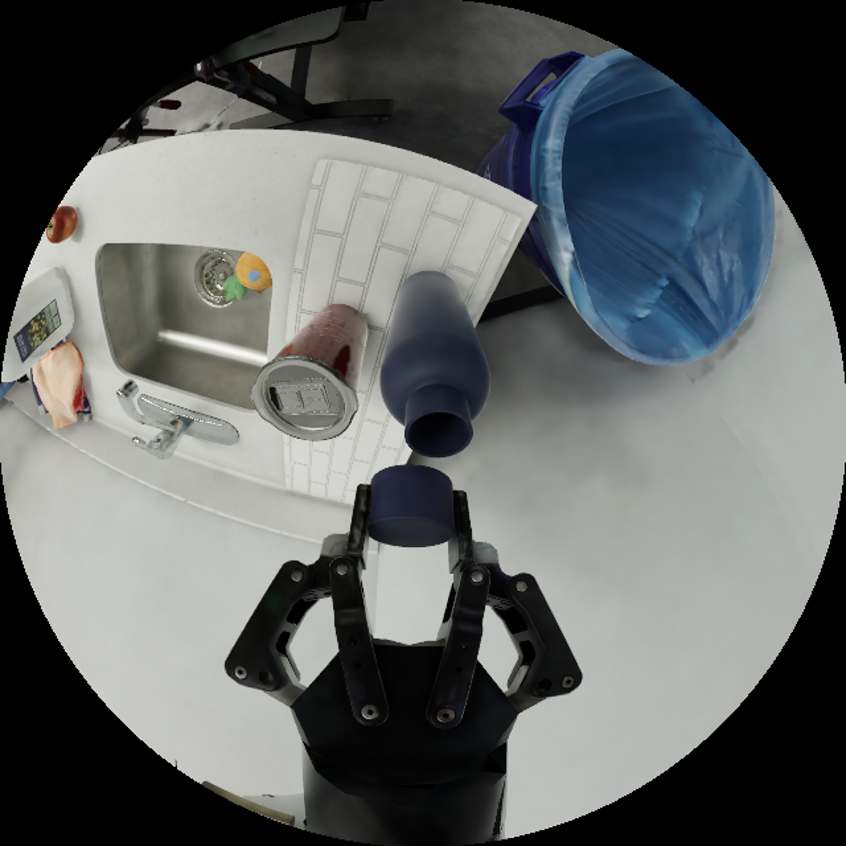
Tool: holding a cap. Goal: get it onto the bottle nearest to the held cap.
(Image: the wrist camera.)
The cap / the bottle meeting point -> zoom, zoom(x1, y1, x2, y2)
zoom(340, 370, 540, 570)
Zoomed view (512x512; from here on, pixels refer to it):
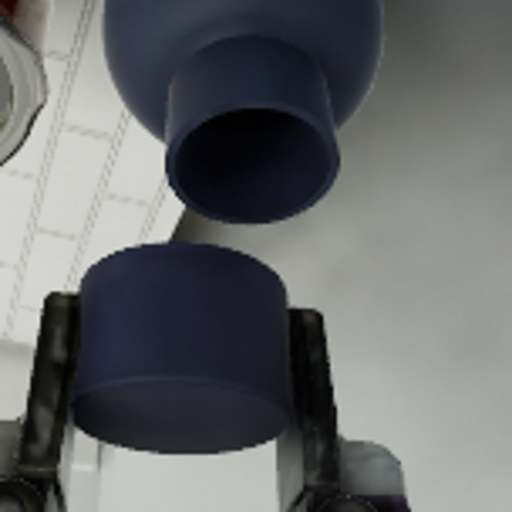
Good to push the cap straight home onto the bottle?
No. Swing the cap's back end 5.8 degrees towards the camera, pivoting on its leading end. Shift the cap 15 mm right and 15 mm towards the camera. Then guide it straight on.
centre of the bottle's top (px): [252, 167]
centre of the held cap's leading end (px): [183, 296]
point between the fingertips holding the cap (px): [182, 318]
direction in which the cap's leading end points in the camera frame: [0.01, -0.75, 0.66]
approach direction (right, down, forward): [-0.01, -0.68, 0.73]
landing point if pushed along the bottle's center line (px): [184, 216]
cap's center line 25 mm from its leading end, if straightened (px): [181, 407]
